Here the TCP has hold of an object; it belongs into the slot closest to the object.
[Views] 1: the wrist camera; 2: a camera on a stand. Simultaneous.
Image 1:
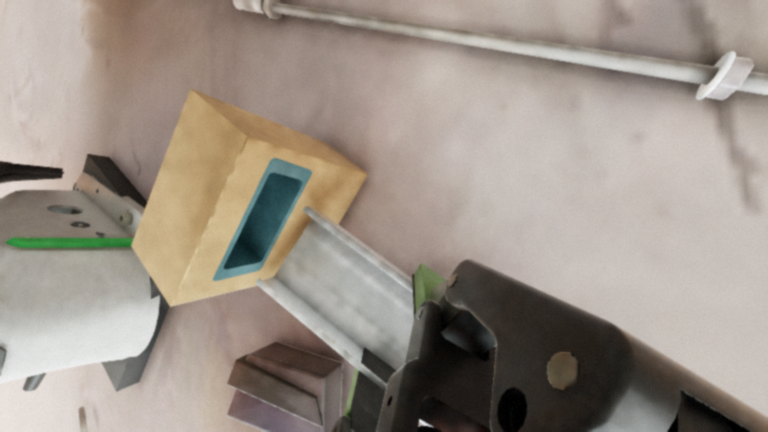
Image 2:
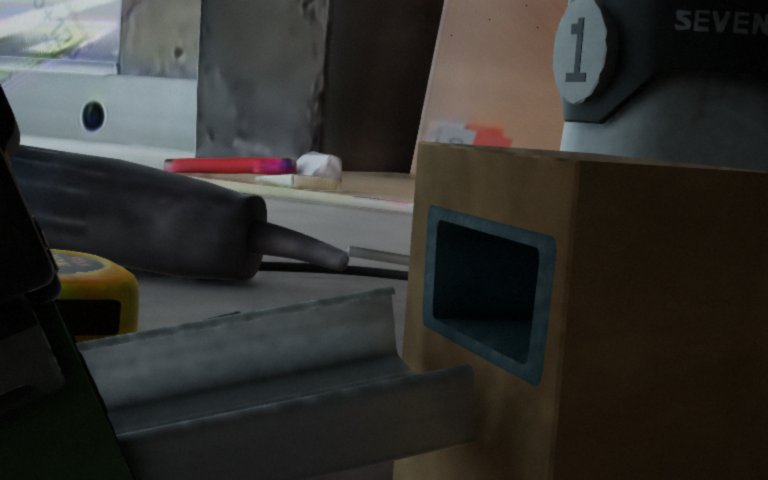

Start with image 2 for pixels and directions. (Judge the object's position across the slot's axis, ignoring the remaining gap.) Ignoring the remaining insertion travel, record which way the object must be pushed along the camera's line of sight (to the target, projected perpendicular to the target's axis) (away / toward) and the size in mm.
Toward, 13 mm
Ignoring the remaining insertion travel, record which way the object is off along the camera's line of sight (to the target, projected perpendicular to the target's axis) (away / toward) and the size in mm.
Away, 13 mm
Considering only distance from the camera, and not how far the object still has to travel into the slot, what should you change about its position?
Move it closer to the camera
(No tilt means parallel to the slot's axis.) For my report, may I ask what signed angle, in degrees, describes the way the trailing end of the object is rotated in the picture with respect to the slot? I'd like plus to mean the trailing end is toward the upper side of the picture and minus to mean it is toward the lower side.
-12°
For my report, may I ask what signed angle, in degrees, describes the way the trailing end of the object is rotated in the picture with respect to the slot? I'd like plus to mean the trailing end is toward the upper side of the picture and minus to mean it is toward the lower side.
-12°
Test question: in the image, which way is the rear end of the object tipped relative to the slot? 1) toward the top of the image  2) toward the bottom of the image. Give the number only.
2
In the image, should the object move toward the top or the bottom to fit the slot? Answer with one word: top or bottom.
top
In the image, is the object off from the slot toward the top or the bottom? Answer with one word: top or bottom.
bottom
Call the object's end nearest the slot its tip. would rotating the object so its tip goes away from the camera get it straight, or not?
yes
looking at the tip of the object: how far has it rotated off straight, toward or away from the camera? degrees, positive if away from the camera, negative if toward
-2°
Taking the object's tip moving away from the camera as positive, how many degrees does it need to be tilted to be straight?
2°
